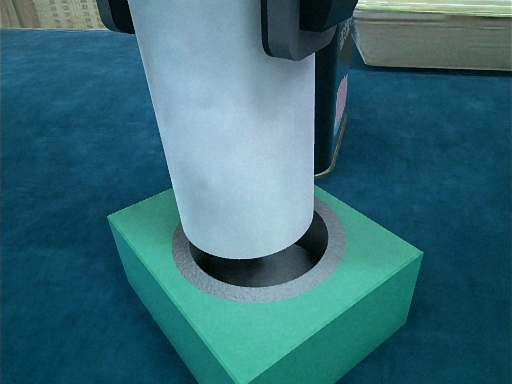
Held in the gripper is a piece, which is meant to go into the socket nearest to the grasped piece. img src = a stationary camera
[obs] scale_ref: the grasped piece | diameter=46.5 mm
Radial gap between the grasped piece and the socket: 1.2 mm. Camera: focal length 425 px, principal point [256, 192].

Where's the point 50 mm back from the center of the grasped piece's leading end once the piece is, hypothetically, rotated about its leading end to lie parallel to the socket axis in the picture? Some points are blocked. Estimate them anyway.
[236, 73]

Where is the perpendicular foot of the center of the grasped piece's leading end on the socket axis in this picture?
[257, 220]

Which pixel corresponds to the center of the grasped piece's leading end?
[247, 211]

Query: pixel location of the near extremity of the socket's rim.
[262, 287]

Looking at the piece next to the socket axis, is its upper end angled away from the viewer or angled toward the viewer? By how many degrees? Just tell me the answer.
toward, 1°

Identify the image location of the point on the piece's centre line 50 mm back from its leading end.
[232, 75]

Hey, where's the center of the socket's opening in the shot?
[258, 234]

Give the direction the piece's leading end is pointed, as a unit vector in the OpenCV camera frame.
[0.07, 0.79, 0.61]

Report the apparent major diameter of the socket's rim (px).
139 px

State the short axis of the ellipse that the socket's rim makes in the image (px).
93 px

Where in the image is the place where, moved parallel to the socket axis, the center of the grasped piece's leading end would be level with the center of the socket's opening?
[248, 224]

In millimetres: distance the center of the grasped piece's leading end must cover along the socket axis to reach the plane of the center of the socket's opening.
6 mm

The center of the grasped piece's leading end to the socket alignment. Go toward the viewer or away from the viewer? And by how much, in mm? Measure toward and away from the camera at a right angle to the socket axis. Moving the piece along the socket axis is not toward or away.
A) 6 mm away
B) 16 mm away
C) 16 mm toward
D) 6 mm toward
D

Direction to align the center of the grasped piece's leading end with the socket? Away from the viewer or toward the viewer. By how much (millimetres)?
toward, 6 mm

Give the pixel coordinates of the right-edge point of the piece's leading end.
[313, 205]

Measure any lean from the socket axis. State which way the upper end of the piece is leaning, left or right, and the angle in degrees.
Left, 2 degrees

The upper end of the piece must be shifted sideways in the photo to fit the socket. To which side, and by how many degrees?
Right, 2°
